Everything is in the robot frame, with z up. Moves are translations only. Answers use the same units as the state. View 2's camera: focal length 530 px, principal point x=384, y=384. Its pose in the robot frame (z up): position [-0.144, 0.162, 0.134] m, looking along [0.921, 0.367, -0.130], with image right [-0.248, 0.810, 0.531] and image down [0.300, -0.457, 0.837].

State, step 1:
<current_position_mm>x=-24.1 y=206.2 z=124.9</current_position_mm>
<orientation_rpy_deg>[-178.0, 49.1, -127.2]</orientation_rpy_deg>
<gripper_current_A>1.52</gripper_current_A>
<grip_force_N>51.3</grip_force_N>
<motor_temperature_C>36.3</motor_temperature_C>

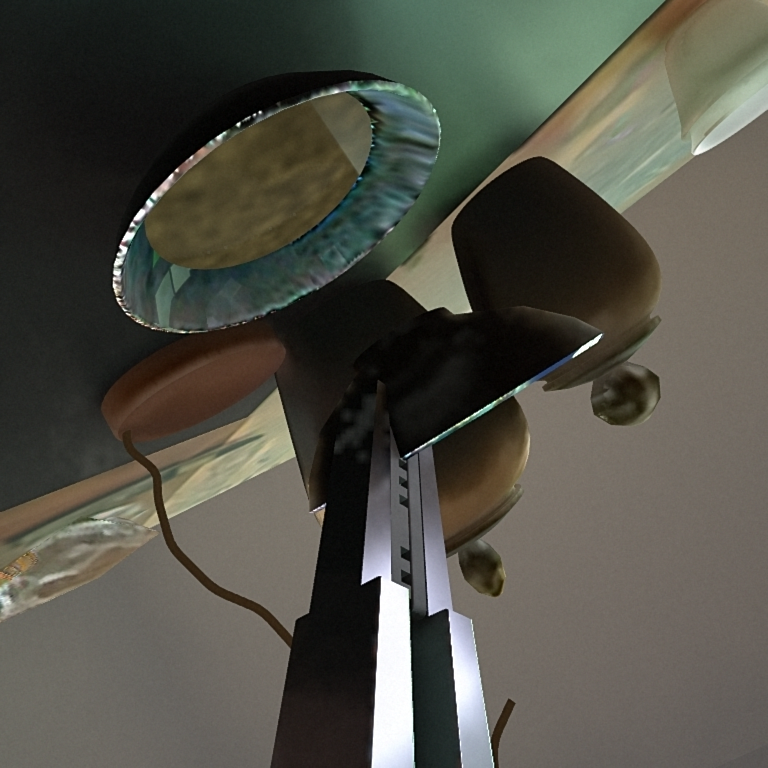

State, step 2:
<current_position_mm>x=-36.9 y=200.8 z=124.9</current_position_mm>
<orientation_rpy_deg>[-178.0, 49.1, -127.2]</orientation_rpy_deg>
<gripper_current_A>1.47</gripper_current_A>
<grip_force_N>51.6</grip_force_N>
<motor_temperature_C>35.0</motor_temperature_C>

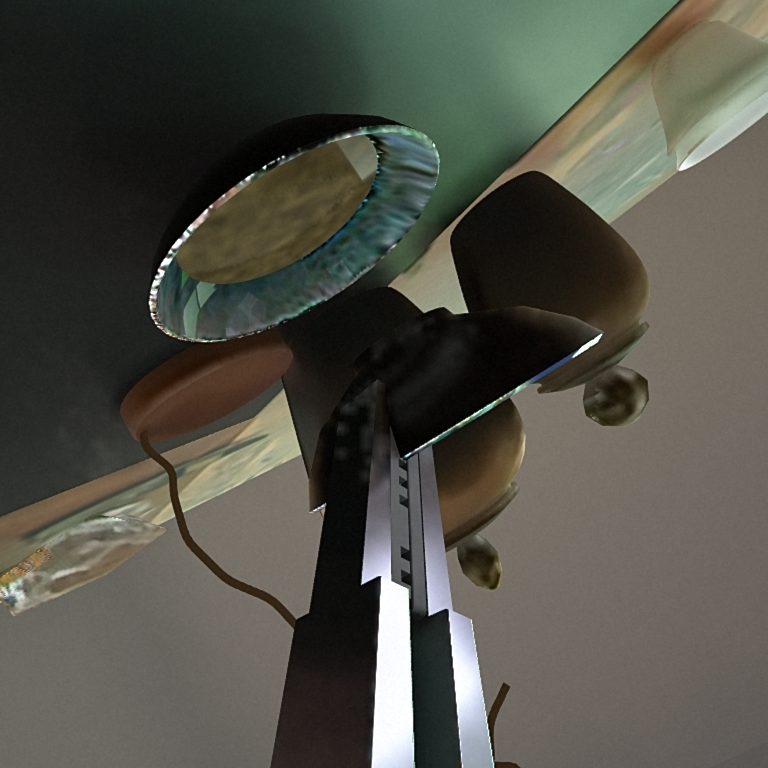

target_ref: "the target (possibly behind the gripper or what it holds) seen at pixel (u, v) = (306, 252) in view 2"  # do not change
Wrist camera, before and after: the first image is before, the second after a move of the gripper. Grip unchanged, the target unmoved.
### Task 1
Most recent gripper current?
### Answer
1.47 A
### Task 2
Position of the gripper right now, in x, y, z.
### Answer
x=-36.9 y=200.8 z=124.9
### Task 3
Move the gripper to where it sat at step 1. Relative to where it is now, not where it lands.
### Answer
x=12.8 y=5.4 z=0.0
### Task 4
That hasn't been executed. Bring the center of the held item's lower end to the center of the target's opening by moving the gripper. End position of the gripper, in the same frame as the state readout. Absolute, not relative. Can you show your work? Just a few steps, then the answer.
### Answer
Now at x=-36.9 y=200.8 z=124.9
Move by x=0.7 y=-9.2 z=-32.8
x: -36.9 + 0.7 = -36.2
y: 200.8 - 9.2 = 191.6
z: 124.9 - 32.8 = 92.1
Answer: x=-36.2 y=191.6 z=92.1
